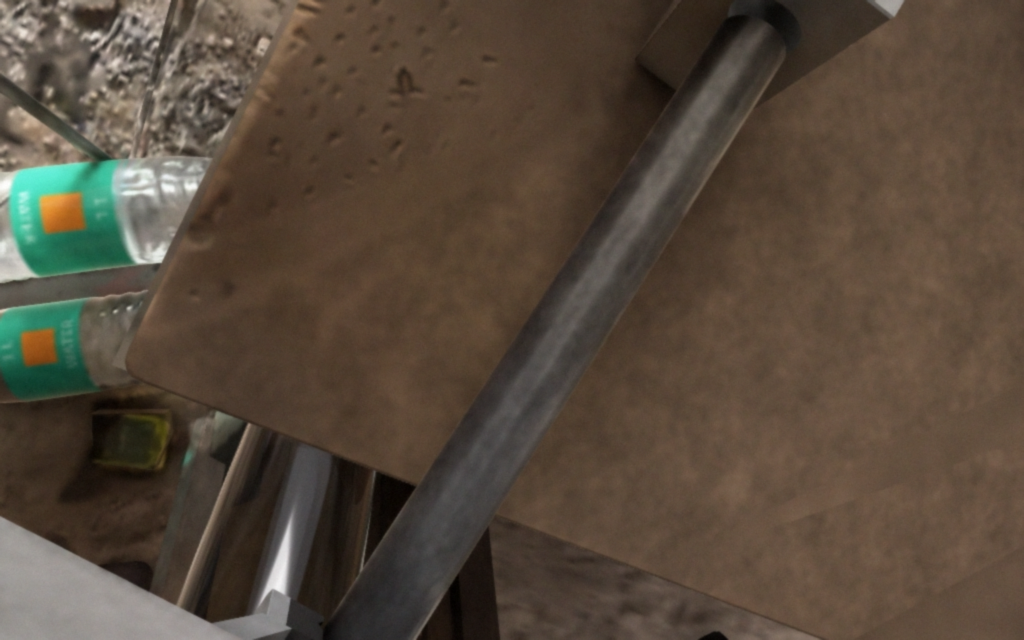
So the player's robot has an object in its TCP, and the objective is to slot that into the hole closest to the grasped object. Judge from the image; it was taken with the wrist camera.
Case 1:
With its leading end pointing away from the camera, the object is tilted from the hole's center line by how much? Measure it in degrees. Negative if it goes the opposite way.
1
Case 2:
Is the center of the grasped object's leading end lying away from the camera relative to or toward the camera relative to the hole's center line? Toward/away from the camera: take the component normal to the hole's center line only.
away
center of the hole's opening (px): (763, 25)
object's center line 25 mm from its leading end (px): (706, 112)
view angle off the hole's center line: 54°
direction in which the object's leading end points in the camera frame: [0.55, -0.83, 0.12]
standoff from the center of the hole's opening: 3.2 mm
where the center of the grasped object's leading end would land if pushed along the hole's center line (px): (758, 32)
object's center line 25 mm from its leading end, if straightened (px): (706, 113)
